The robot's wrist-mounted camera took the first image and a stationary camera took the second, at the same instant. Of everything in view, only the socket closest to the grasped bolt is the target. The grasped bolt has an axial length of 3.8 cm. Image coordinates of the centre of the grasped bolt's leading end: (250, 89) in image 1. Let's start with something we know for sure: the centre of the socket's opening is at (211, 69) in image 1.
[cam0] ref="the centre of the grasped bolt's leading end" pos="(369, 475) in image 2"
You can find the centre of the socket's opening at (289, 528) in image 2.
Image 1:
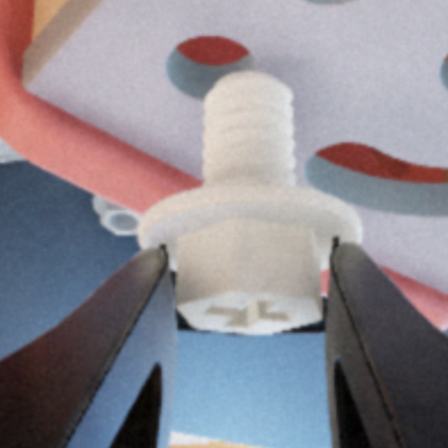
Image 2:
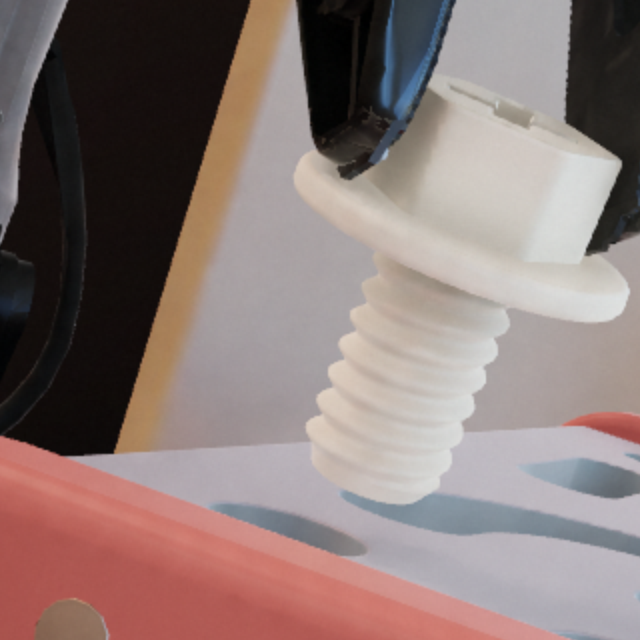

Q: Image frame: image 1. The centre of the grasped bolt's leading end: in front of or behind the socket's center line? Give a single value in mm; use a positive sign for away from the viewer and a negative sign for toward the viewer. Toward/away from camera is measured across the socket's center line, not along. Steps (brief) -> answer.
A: Image 1: leading end at (250, 89), socket at (211, 69)
Image 2: leading end at (369, 475), socket at (289, 528)
Let g be the gap along the axis, d the offset away from image 1's camera, and s the offset to the right in image 1
s ≈ 6.6 mm
In image 1 it looks 2.8 mm out along the axis: 0.7 g + 0.71 d - 0.02 s = 2.8
In image 2 it looks 7.1 mm out along the axis: 0.98 g - 0.2 d + 0.05 s = 7.1
Solving: g = 6.5 mm, d = -2.2 mm
Answer: -2.2

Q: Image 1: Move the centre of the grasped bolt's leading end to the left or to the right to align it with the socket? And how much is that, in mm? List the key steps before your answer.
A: Leading end at (250, 89), socket at (211, 69)
Gap along the axis ≈ 6.5 mm
Pushed straight in, it lands at (250, 61)
Its miss has a component of 39.2 px to the right
Scale that way ≈ 5.93 px/mm
Offset = 39.2 / 5.93 = 6.6 mm
Answer: left, 6.6 mm

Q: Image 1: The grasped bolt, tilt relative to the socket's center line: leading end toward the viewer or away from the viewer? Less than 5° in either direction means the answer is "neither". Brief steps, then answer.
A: If it were straight, the grasped bolt would be seen about 46° from end-on
It's seen about 58° from end-on
Its back end leans 58 - 46 = 12° away from the viewer, so its leading end points toward the viewer
Answer: toward

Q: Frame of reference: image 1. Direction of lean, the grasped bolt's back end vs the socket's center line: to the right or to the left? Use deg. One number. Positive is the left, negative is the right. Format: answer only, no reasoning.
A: -1

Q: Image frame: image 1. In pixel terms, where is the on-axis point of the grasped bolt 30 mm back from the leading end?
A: (252, 261)

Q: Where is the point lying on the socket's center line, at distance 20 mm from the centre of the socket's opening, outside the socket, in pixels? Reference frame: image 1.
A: (206, 159)

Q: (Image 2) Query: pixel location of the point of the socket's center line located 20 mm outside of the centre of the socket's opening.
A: (350, 329)

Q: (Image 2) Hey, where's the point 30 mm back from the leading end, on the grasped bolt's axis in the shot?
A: (483, 196)

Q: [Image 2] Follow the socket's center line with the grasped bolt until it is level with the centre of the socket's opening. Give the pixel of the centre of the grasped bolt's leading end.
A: (350, 538)

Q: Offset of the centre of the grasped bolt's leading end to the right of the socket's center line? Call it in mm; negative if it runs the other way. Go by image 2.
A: 5.8

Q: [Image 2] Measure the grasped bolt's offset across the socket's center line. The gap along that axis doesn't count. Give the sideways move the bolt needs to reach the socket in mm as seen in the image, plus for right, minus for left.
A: -5.8 mm
